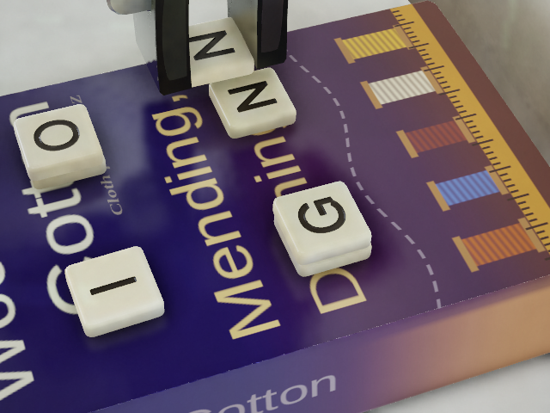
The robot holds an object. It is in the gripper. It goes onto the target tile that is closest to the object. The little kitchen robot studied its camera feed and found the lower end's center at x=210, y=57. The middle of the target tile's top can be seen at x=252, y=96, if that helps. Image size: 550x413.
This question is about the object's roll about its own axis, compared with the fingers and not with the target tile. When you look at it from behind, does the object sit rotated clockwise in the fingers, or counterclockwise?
clockwise
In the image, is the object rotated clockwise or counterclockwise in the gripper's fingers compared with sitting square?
clockwise
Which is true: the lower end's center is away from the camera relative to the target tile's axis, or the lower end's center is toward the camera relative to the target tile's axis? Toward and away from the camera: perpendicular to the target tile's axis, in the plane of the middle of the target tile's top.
away
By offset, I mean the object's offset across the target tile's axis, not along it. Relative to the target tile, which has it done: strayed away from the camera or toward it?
away
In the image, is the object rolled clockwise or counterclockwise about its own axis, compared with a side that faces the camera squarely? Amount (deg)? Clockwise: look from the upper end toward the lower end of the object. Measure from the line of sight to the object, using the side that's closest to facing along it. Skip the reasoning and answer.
counterclockwise, 17°
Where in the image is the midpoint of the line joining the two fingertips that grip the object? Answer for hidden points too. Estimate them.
x=209, y=52
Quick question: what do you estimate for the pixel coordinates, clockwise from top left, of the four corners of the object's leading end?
x=166, y=40, x=233, y=26, x=255, y=73, x=186, y=89
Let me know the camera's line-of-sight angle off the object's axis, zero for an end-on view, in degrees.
46°
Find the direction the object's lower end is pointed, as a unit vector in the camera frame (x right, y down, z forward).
[-0.04, 0.62, 0.78]
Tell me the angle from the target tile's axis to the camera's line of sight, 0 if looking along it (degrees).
45°
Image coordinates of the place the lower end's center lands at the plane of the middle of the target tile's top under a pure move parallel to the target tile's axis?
x=210, y=74
